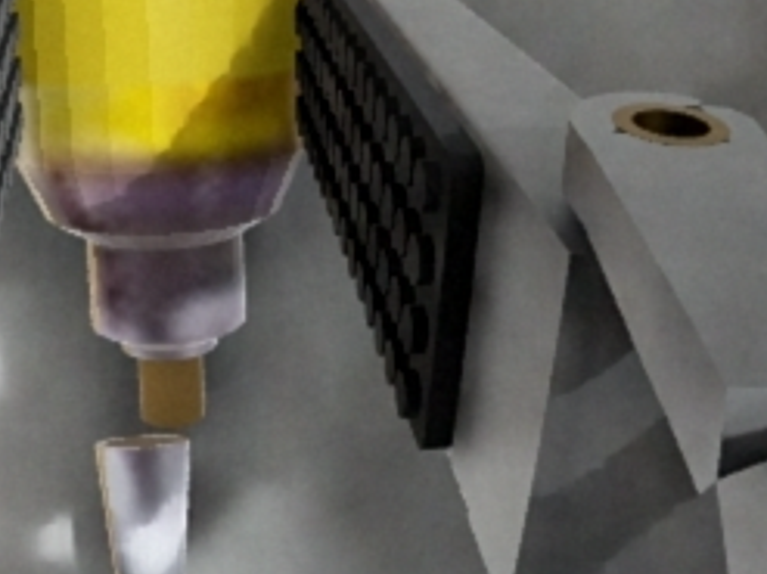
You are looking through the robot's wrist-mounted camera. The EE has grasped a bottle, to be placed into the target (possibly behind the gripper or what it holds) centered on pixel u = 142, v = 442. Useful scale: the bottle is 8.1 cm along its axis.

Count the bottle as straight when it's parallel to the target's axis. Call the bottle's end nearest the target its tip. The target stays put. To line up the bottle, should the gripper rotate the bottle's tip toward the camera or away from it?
Rotate the tip 16° toward the camera.

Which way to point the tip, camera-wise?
Toward the camera.
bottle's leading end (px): (173, 415)

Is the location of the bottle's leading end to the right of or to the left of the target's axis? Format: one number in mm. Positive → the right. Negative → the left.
3.7

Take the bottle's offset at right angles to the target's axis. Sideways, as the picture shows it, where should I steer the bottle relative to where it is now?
Further left
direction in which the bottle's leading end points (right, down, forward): [0.05, 0.99, 0.15]
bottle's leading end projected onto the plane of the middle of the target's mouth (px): (174, 434)
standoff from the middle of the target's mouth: 2.3 mm

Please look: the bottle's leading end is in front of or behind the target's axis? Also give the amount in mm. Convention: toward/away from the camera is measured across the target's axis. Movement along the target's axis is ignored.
Unclear from this view: probably between 5.0 mm in front and 7.0 mm behind. A closer look or another angle would help.
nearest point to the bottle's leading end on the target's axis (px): (141, 421)
